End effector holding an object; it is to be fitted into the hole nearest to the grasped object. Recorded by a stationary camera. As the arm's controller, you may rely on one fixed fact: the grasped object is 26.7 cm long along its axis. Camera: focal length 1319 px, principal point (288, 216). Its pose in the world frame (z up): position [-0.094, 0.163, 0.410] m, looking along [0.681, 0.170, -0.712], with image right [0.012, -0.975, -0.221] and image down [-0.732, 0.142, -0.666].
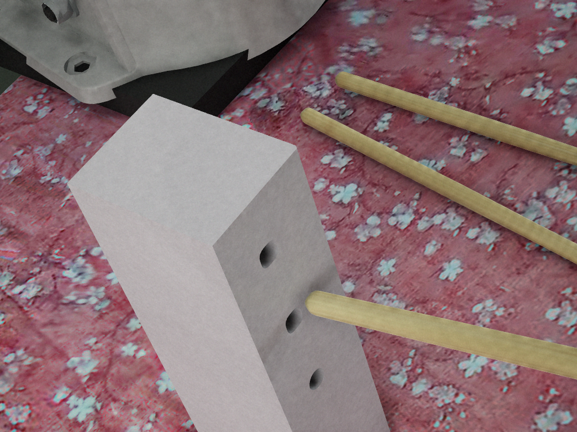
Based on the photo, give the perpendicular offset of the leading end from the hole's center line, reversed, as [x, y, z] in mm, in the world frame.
[-4.7, 3.4, -4.5]
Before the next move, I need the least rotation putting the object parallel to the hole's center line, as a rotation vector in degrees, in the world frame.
[13, -9, 0]
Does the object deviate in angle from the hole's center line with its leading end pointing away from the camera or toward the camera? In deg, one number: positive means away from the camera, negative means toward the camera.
14
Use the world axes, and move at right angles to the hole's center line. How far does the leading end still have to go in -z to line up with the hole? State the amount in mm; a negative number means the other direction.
4
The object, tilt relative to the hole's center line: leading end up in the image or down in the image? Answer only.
Down
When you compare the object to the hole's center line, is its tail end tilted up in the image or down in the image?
Up
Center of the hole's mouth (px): (294, 320)
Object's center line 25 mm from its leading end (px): (370, 315)
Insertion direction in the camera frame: [-0.78, -0.31, 0.54]
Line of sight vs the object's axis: 46 degrees
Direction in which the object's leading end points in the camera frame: [-0.69, -0.12, 0.71]
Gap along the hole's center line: 3 mm
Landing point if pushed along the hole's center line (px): (301, 297)
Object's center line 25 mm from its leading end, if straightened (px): (376, 330)
